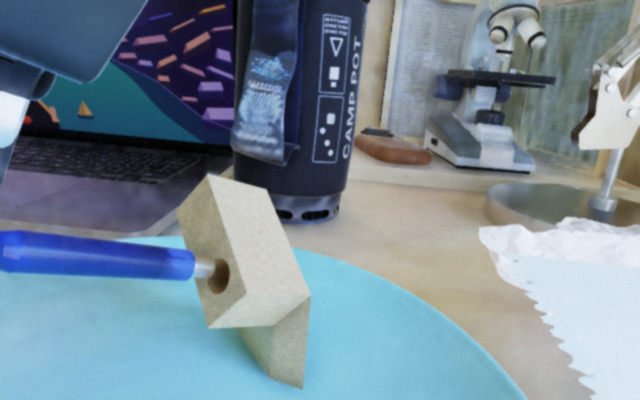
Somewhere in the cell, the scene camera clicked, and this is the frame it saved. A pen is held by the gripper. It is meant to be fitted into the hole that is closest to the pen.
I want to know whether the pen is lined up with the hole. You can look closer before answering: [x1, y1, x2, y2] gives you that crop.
[110, 180, 250, 320]
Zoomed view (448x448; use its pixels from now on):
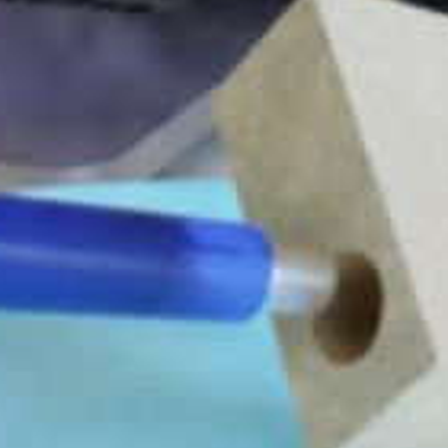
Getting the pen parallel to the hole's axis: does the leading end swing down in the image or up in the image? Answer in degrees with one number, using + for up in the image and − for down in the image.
0
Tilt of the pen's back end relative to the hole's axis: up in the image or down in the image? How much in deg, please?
0°
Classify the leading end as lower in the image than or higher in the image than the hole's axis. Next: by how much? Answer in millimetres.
higher, 3 mm
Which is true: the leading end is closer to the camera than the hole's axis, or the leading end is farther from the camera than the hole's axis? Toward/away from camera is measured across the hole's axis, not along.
farther
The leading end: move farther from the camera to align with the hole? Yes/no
no
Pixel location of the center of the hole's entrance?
(346,307)
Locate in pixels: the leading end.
(321,280)
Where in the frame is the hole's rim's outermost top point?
(352,249)
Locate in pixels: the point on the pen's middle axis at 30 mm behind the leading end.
(31,258)
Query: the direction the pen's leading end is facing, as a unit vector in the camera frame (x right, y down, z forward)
[0.64, 0.18, 0.75]
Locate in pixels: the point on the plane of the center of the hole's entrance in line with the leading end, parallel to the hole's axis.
(338,281)
